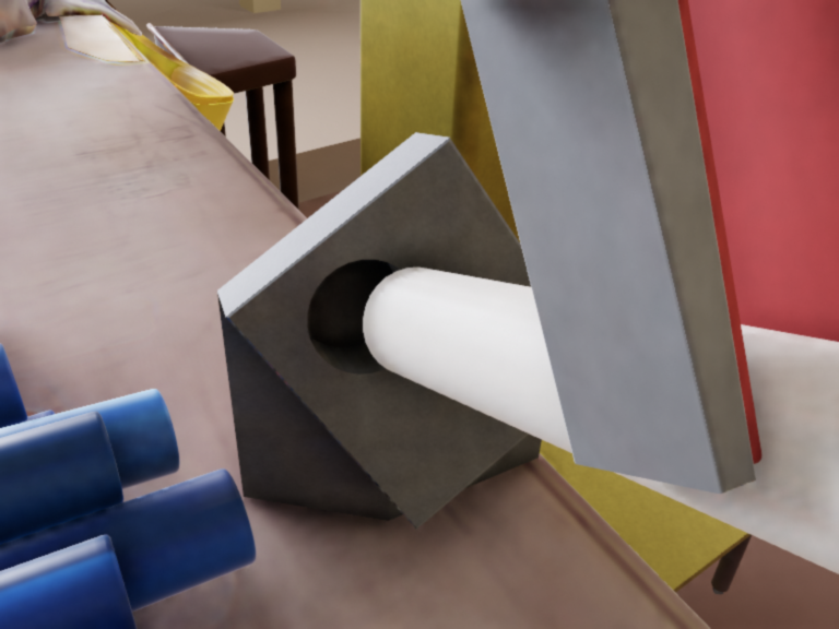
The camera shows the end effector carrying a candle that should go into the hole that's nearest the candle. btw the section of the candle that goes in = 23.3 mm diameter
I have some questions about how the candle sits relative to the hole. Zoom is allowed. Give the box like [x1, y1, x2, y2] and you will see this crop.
[230, 120, 630, 520]
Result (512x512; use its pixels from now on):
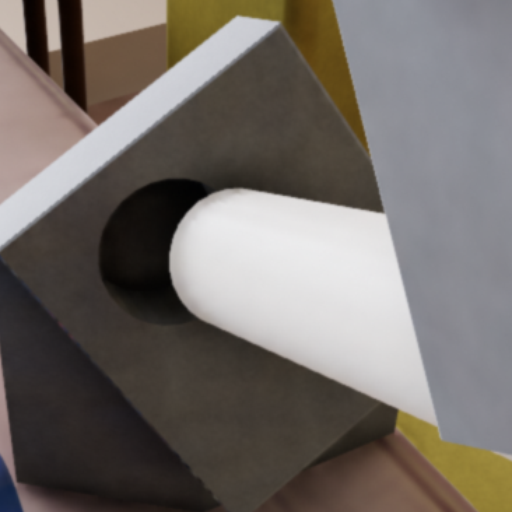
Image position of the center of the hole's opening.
x=174, y=253
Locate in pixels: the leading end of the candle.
x=230, y=256
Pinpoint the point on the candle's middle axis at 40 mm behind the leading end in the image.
x=365, y=299
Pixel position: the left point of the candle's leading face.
x=166, y=264
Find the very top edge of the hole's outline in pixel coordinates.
x=172, y=178
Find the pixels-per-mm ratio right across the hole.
5.7
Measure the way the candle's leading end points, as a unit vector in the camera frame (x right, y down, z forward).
[-0.47, -0.14, 0.87]
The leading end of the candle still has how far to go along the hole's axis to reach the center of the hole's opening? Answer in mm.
6 mm
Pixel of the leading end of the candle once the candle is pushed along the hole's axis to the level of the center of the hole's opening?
x=220, y=248
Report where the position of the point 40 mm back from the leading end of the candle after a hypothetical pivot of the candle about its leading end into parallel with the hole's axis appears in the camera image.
x=319, y=335
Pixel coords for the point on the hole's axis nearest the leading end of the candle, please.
x=182, y=261
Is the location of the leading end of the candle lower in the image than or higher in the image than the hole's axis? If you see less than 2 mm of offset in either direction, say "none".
none
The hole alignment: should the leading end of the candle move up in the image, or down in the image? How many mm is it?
0 mm
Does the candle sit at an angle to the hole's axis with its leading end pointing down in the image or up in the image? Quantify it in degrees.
down, 6 degrees
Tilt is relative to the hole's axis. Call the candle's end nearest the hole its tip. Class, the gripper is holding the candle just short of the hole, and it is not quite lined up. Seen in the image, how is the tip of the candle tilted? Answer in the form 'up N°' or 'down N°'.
down 6°
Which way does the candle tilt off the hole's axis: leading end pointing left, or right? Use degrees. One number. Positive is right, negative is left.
-10
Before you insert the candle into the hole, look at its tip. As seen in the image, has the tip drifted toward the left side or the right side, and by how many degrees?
The left side, 10 degrees
